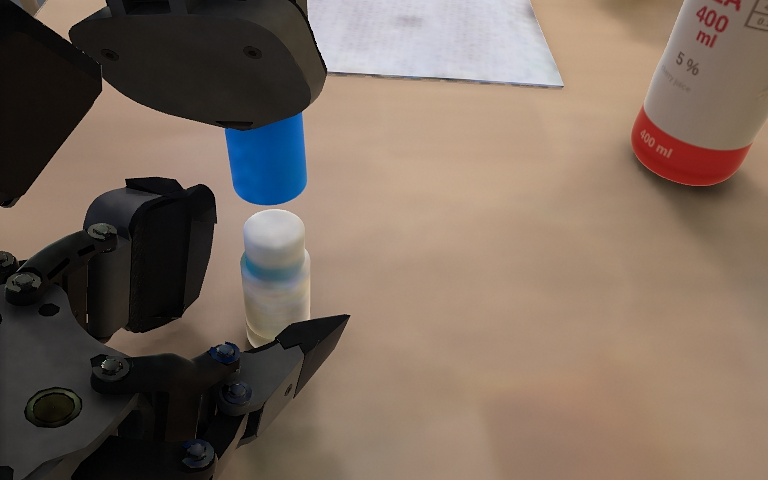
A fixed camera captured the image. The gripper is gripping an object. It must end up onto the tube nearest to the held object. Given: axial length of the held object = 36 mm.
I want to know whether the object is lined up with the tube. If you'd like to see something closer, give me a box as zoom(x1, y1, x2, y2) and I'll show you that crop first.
zoom(180, 130, 350, 300)
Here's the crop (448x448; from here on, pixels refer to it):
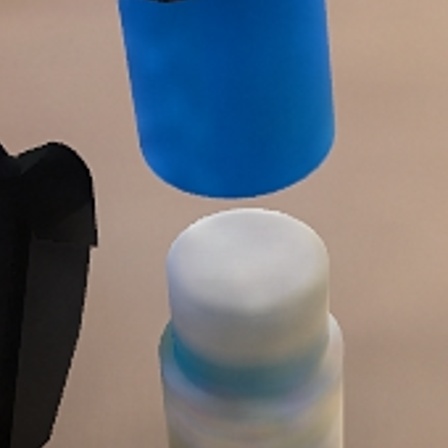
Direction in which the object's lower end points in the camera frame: [-0.03, 0.72, 0.69]
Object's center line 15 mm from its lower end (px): [227, 39]
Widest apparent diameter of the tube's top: 163 px
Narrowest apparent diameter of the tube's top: 110 px
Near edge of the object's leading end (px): [241, 199]
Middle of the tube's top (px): [247, 257]

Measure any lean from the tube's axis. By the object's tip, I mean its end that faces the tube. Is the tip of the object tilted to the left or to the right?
The tip is tilted to the right.

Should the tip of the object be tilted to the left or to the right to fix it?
The tip should be tilted to the left.
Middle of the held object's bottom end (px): [238, 136]
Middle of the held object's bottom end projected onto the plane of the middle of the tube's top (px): [244, 255]

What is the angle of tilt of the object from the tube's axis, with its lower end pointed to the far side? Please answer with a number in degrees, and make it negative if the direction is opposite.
-0.7
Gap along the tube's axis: 20.9 mm
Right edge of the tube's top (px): [329, 253]
